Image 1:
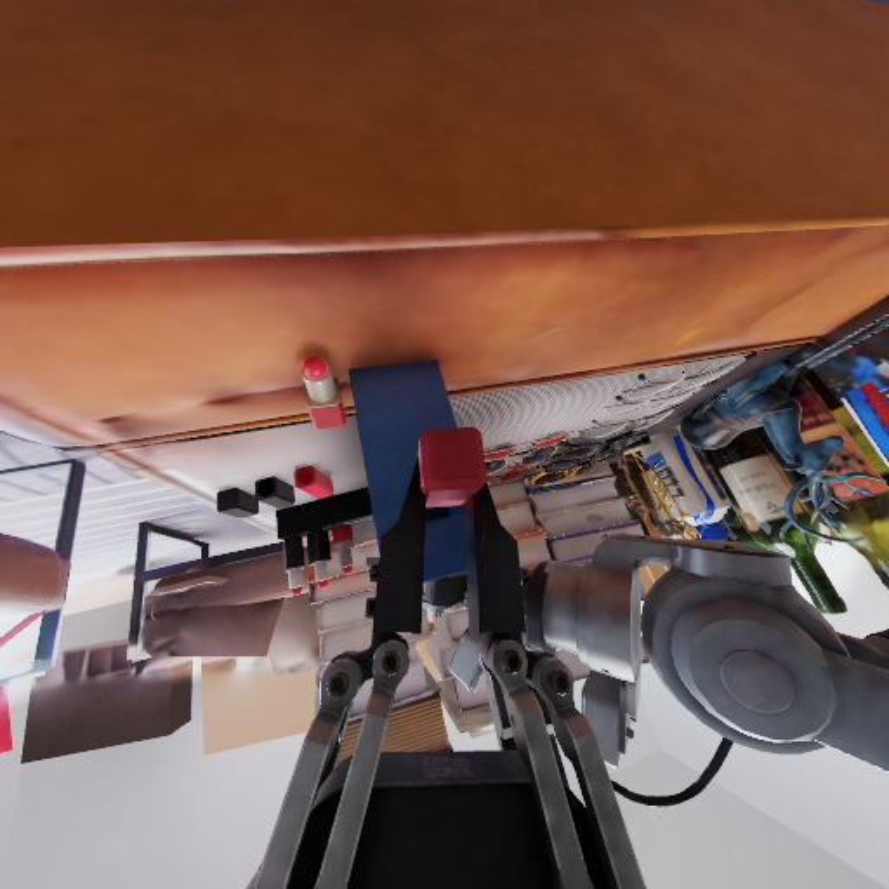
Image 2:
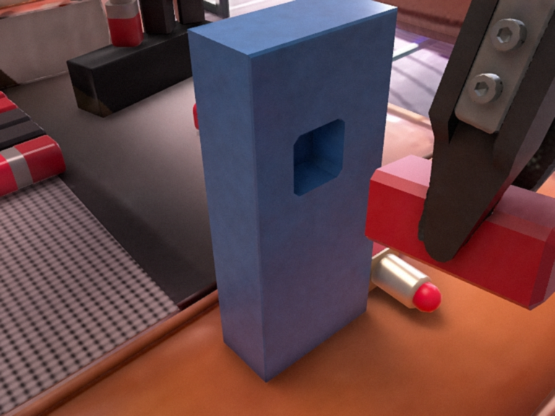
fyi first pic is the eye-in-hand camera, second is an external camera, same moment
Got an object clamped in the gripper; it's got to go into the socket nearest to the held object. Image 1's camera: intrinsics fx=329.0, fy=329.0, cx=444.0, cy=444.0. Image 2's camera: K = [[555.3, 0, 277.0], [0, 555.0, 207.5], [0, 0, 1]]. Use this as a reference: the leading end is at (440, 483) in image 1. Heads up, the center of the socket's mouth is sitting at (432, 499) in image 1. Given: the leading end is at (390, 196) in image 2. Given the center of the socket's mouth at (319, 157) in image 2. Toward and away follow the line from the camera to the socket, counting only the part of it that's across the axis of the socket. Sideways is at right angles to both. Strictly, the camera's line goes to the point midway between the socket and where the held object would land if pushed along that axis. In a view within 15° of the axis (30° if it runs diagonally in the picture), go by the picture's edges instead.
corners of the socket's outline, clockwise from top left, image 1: (408, 484), (446, 476), (456, 514), (416, 523)
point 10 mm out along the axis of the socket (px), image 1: (434, 494)
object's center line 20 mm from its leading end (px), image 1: (445, 474)
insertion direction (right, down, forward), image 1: [-0.16, 0.40, 0.90]
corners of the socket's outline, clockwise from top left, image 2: (293, 138), (345, 115), (342, 174), (293, 199)
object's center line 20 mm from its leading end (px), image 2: (456, 221)
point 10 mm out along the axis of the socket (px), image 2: (343, 170)
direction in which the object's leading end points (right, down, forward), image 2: [-0.70, -0.32, 0.63]
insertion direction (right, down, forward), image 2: [-0.65, -0.43, 0.62]
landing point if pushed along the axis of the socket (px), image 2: (318, 157)
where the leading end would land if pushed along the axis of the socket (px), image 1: (433, 499)
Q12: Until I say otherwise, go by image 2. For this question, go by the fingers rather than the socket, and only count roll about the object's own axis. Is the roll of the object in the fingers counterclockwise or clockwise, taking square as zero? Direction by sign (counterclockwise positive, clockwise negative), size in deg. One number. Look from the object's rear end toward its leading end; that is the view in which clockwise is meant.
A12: 7
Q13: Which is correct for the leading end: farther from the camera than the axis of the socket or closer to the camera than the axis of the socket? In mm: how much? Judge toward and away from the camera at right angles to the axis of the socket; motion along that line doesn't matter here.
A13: 0 mm
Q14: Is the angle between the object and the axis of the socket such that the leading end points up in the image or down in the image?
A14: down
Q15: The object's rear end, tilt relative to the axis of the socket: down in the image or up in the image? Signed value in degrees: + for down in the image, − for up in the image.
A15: -7
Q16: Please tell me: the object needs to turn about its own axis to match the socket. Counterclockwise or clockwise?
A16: counterclockwise
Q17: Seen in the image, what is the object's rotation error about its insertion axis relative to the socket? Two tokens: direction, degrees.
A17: clockwise 8
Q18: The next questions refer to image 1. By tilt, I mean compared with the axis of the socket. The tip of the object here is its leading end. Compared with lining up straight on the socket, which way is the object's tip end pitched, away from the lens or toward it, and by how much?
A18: Away from the lens, 7°
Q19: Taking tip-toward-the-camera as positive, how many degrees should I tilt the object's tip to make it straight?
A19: 7 degrees
